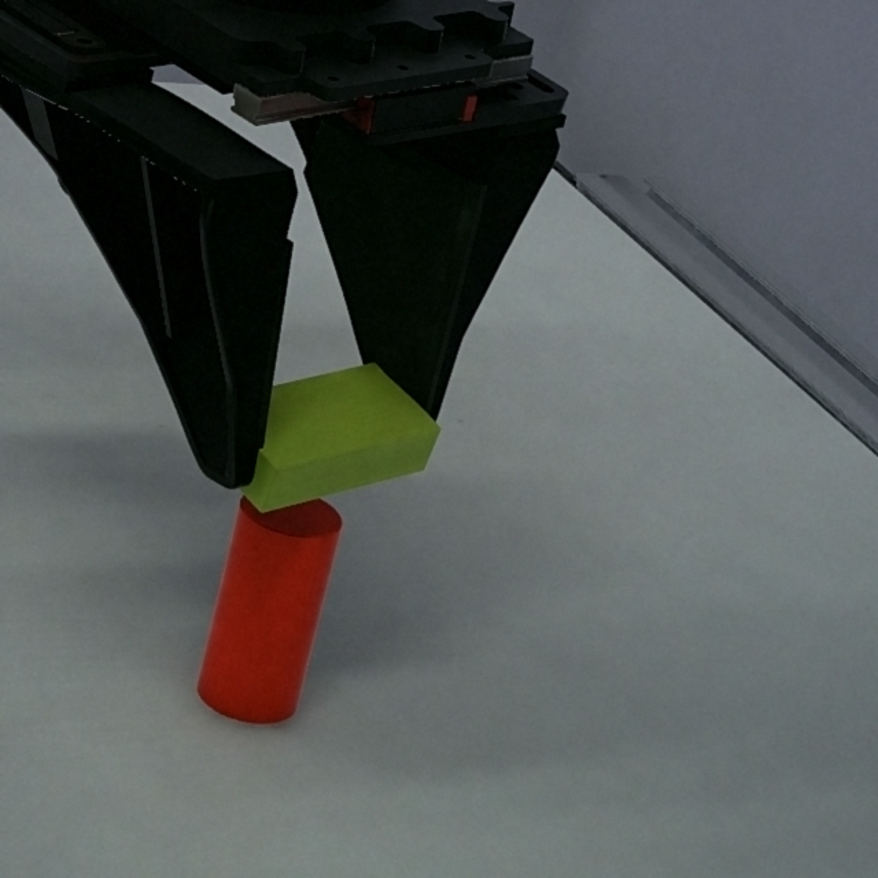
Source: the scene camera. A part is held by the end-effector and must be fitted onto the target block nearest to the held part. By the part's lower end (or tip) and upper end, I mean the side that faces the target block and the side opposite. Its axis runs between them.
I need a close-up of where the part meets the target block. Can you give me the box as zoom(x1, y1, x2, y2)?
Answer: zoom(120, 340, 470, 690)
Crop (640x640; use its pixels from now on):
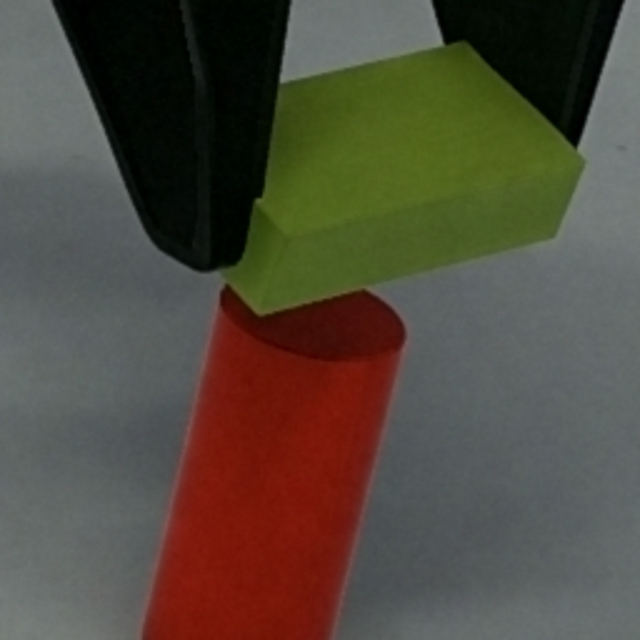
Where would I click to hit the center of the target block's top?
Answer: [313, 312]
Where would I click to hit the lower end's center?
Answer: [350, 214]
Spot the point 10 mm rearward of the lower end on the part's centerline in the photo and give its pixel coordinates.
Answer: [373, 153]
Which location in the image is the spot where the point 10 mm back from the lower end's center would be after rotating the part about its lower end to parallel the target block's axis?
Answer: [367, 143]
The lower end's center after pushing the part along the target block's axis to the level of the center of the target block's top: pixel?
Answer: [324, 321]
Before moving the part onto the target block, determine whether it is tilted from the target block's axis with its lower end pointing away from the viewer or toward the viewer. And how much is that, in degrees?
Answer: 11° away
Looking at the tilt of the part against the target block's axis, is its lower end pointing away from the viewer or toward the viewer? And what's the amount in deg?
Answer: 11° away
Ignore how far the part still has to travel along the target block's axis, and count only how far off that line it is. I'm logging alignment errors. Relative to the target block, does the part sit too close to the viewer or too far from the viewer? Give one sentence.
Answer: It sits too close to the viewer.
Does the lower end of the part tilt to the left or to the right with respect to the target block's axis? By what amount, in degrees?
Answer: 6° left
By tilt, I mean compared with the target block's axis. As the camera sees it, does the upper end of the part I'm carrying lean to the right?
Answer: Yes
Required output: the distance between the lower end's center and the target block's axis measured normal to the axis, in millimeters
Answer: 2.4
